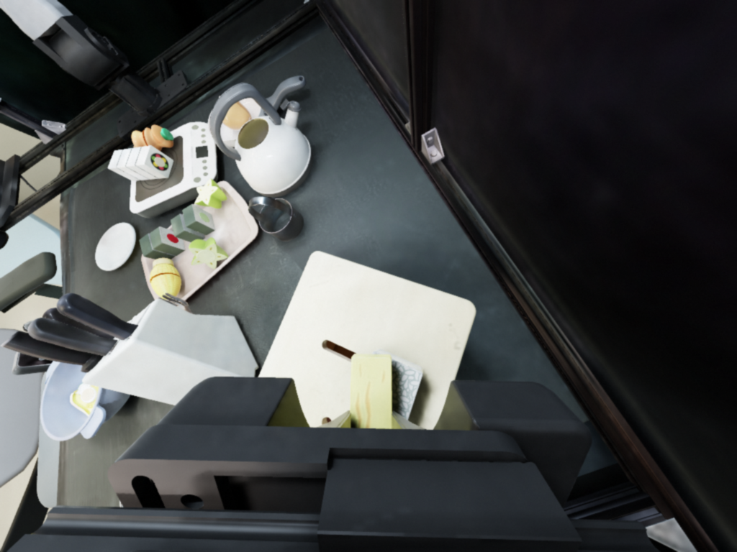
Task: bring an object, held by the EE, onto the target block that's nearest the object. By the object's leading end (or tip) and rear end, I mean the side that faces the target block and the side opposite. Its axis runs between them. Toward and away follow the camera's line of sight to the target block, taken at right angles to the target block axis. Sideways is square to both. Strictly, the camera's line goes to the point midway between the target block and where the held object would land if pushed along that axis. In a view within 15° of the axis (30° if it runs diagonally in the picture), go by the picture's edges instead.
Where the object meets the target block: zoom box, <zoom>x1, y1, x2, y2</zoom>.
<zoom>220, 302, 470, 552</zoom>
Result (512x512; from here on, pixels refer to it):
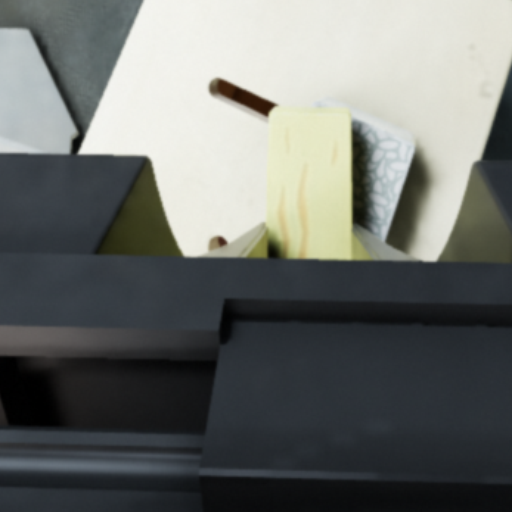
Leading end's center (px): [310, 234]
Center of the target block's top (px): [325, 229]
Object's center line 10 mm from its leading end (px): [308, 249]
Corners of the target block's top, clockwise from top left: [313, 102], [413, 147], [339, 373], [238, 310]
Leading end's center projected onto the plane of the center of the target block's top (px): [315, 226]
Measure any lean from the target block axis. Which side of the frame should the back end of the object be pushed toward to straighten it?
Left
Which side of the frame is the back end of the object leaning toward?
Right
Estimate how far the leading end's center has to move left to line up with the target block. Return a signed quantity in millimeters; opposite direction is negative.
-3.2
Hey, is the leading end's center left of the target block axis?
Yes
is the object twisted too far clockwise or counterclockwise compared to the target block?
counterclockwise
